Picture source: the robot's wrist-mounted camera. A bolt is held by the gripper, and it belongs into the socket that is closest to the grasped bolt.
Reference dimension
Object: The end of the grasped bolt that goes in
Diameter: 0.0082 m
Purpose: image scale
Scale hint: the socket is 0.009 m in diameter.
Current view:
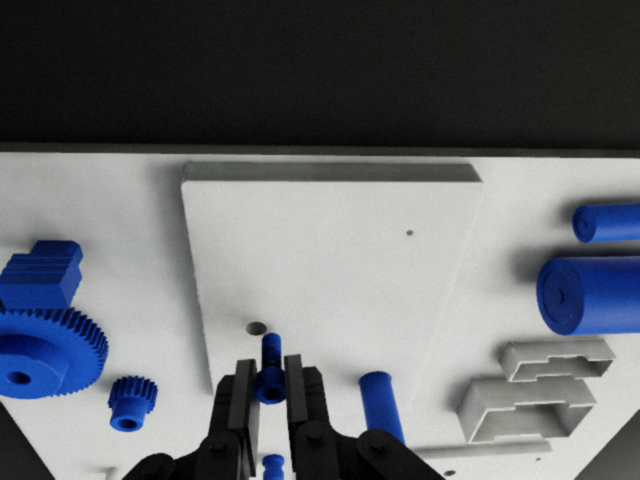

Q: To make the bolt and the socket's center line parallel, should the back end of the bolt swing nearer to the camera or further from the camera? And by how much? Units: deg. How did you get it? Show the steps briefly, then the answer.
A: Leading end at [271, 339]
20 mm back along its center line: [271, 376]
If it were straight, that would be at [271, 379]
The difference has a component of 2.6 px nearer to the camera
At about 1.46 px/mm, that's 2.6 / 1.46 = 1.8 mm
Its back end leans asin(1.8 / 20) = 5° that way, so its leading end points further from the camera
Answer: 5° further
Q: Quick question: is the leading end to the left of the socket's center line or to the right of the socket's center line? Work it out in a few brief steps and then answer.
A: Leading end at [271, 339], socket at [256, 329]
Gap along the axis ≈ 4.3 mm
Pushed straight in, it lands at [271, 331]
Its miss has a component of 15.1 px to the right
Scale that way ≈ 2.31 px/mm
Offset = 15.1 / 2.31 = 6.5 mm
Answer: Right
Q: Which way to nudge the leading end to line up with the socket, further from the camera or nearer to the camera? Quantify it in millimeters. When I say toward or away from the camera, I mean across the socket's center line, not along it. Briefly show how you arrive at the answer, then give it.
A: Leading end at [271, 339], socket at [256, 329]
Gap along the axis ≈ 4.3 mm
Pushed straight in, it lands at [271, 331]
Its miss has a component of 2.7 px further from the camera
Scale that way ≈ 1.48 px/mm
Offset = 2.7 / 1.48 = 1.8 mm
Answer: 1.8 mm nearer
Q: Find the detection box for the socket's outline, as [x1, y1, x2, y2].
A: [245, 322, 266, 335]
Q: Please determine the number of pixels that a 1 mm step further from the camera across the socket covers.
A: 1.5
